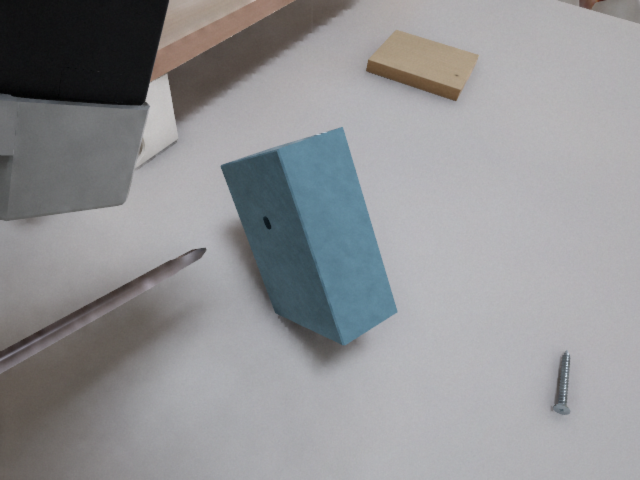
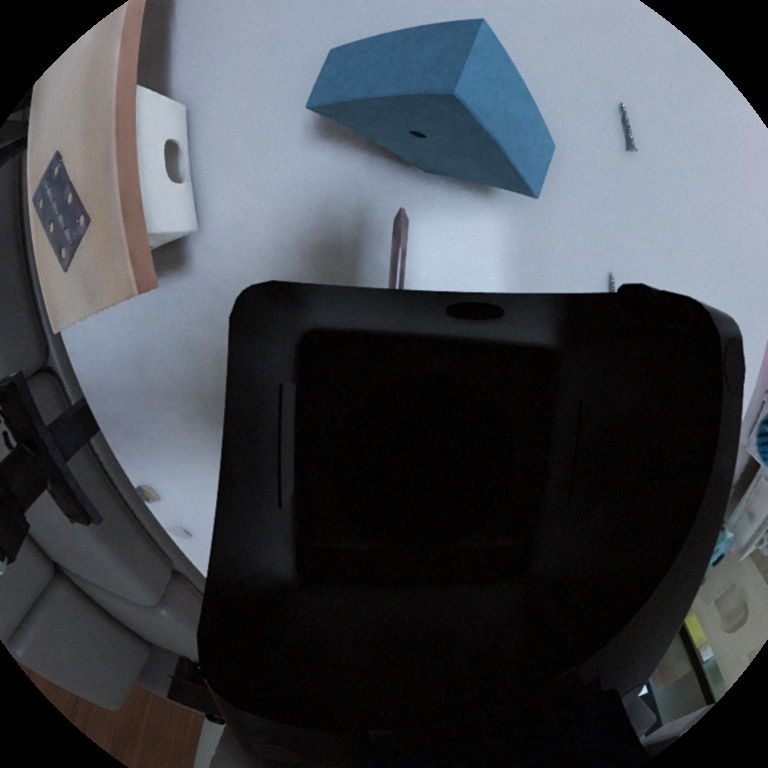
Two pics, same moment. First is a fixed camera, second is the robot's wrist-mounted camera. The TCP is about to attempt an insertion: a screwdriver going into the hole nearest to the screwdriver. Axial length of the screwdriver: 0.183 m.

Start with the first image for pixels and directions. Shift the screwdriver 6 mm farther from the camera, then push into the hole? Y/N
No. Swing the screwdriver's tail end 6° up in the image and 15° farther from the camera, pivoting on its leading end. Then make that move, and push it straight in.
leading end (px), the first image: (205,248)
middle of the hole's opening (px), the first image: (267,222)
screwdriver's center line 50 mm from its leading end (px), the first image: (62,328)
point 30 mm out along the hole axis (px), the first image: (195,253)
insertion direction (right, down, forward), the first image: [0.81, -0.38, 0.45]
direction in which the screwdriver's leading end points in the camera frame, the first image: [0.62, -0.43, 0.65]
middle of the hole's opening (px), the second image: (417,134)
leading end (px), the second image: (402,207)
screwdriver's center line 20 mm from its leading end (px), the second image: (397,268)
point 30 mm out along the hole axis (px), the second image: (389,213)
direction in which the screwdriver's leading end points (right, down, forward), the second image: [0.07, -0.94, -0.32]
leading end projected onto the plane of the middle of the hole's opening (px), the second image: (429,133)
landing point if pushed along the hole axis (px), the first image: (271,220)
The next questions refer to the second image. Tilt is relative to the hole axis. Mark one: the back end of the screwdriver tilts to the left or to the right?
right
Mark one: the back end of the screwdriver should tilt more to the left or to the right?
left
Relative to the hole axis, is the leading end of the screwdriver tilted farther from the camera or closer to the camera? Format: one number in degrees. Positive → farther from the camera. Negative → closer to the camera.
+8
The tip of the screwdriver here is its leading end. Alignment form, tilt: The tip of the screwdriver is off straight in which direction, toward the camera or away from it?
The tip is off straight by 8° away from the camera.
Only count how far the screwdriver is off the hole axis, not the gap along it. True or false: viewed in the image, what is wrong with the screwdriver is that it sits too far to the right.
True
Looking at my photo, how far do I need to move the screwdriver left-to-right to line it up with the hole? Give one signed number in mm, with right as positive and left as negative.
-3 mm
